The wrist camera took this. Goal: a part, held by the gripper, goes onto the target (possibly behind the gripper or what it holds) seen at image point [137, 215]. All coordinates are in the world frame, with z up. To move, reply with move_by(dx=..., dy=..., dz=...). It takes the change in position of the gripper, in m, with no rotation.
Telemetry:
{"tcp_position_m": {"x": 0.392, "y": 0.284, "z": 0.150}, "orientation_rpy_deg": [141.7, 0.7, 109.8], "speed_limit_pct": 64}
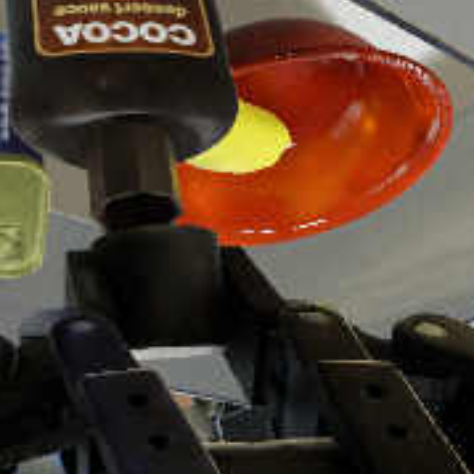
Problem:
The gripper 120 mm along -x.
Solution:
move_by(dx=-0.120, dy=0.000, dz=0.000)

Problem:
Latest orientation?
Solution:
[141.7, 0.7, 109.8]
